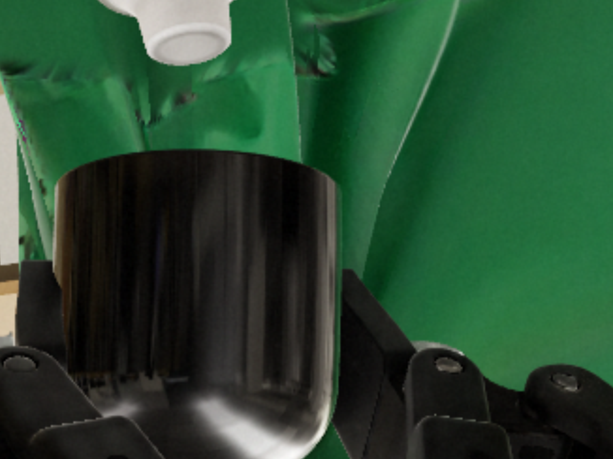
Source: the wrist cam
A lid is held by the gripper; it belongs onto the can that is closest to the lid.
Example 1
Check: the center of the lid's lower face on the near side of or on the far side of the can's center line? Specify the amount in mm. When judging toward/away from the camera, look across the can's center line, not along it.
14.1 mm to the far side
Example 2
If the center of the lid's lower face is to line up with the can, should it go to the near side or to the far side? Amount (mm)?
14.1 mm to the near side
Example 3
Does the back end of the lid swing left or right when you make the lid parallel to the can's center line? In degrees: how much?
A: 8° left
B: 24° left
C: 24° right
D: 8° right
D
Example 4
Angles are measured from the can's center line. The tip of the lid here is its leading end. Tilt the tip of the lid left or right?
Left
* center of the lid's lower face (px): (198, 194)
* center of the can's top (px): (189, 48)
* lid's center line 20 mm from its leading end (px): (196, 301)
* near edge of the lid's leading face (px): (190, 148)
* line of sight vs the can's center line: 65°
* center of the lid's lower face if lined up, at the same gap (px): (209, 170)
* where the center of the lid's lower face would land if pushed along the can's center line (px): (181, 81)
